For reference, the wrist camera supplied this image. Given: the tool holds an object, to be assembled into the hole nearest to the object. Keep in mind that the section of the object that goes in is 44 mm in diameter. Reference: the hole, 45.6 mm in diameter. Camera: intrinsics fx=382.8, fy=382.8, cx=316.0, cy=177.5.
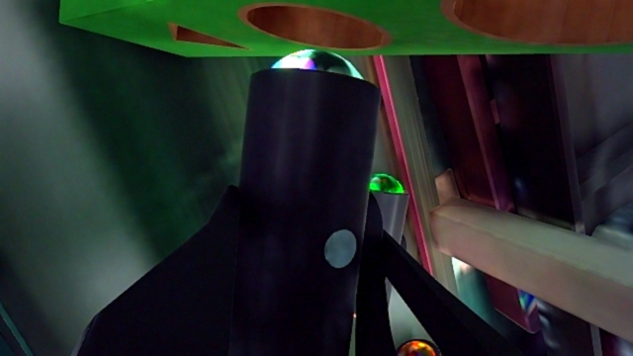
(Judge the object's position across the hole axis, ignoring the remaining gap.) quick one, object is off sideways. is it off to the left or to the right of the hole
to the right

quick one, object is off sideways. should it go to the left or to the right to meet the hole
to the left

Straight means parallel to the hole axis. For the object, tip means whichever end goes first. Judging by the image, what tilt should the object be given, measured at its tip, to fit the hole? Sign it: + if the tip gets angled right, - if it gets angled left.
2°

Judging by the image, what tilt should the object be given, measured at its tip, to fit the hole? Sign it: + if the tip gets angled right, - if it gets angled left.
2°

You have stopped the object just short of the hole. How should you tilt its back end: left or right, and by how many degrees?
Left, 2°

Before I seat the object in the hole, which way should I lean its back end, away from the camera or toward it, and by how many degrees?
Away from the camera, by 4 degrees.

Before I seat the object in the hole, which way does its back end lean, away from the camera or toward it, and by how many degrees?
Toward the camera, by 4 degrees.

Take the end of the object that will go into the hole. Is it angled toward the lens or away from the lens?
Away from the lens
